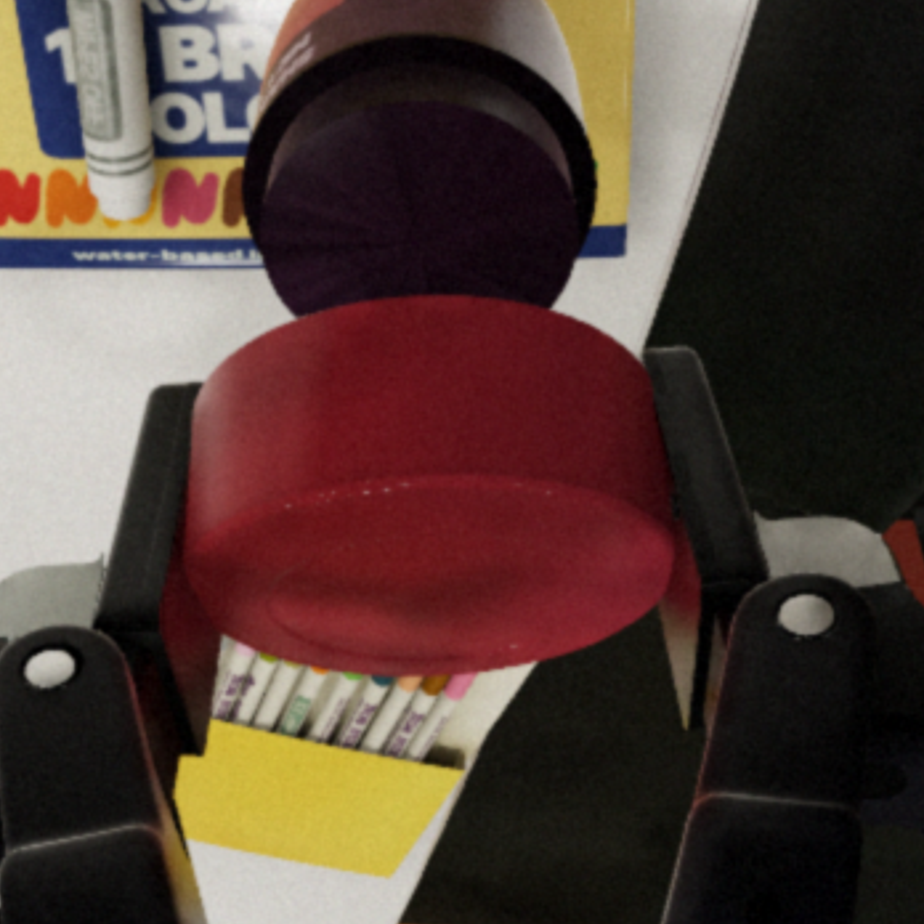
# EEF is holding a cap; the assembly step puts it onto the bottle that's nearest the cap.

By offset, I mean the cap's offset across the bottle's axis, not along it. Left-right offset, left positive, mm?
-1 mm

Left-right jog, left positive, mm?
1 mm

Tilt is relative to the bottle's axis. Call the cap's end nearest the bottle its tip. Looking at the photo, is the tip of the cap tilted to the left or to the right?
To the left.

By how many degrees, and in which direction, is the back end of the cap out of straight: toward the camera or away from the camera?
17.5°, away from the camera

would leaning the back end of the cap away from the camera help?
no

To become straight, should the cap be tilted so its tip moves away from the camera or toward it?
It should be tilted so its tip moves away from the camera.
